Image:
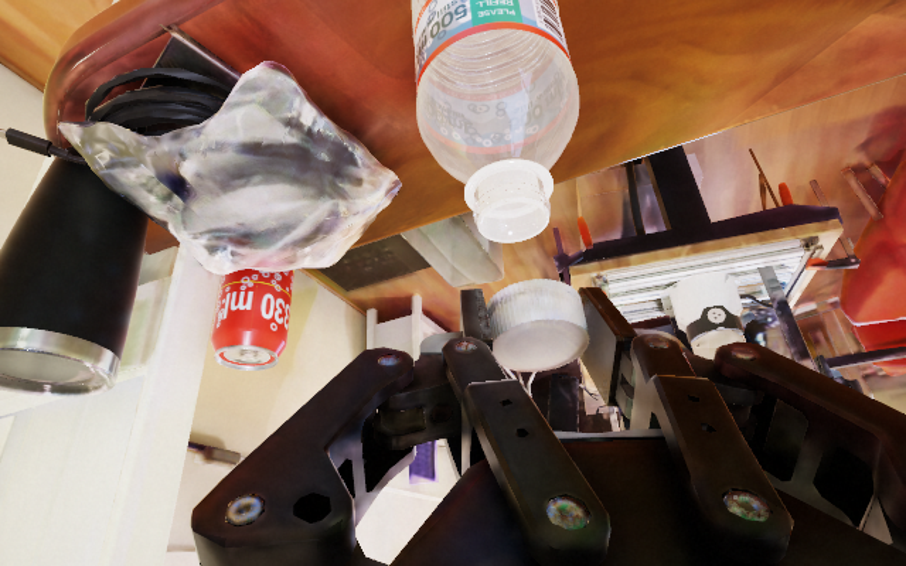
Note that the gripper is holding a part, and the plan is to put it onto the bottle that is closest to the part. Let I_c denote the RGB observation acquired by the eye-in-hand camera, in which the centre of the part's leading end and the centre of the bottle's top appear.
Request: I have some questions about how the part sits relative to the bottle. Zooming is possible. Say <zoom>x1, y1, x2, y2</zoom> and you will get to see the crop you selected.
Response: <zoom>440, 180, 690, 430</zoom>
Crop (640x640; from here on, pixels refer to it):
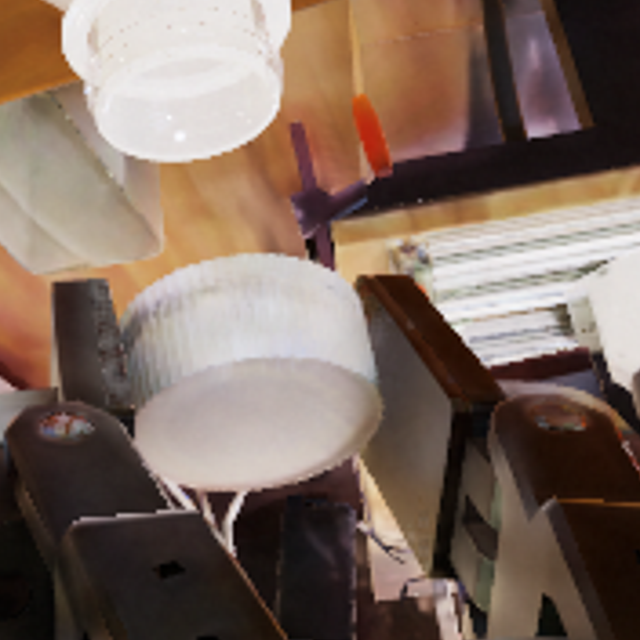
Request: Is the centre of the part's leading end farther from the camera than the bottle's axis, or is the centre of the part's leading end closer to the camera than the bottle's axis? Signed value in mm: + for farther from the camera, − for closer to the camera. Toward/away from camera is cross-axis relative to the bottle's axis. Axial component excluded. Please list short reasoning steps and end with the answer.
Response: Leading end at (236, 329), bottle at (187, 110)
Gap along the axis ≈ 33.8 mm
Pushed straight on, it lands at (202, 106)
Its miss has a component of 1.5 px closer to the camera
Scale that way ≈ 4.25 px/mm
Offset = 1.5 / 4.25 = 0.4 mm
Final answer: -0.4
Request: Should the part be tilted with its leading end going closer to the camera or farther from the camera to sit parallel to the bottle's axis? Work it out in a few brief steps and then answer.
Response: Leading end at (236, 329)
10 mm back along its center line: (249, 397)
If it were straight, that would be at (247, 404)
The difference has a component of 5.7 px closer to the camera
At about 3.25 px/mm, that's 5.7 / 3.25 = 1.8 mm
Its tail end leans asin(1.8 / 10) = 10° that way, so its leading end points farther from the camera
Final answer: Closer
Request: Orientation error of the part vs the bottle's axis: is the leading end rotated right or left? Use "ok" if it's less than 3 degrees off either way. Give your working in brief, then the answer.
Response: Leading end at (236, 329)
10 mm back along its center line: (249, 397)
If it were straight, that would be at (247, 404)
The difference has a component of 2.3 px right
At about 8.53 px/mm, that's 2.3 / 8.53 = 0.3 mm
Its tail end leans asin(0.3 / 10) = 2° that way, so its leading end points left
Final answer: ok
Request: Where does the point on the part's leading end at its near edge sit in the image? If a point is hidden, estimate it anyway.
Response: (225, 252)
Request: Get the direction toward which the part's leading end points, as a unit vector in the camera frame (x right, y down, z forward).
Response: [-0.05, -0.77, 0.64]
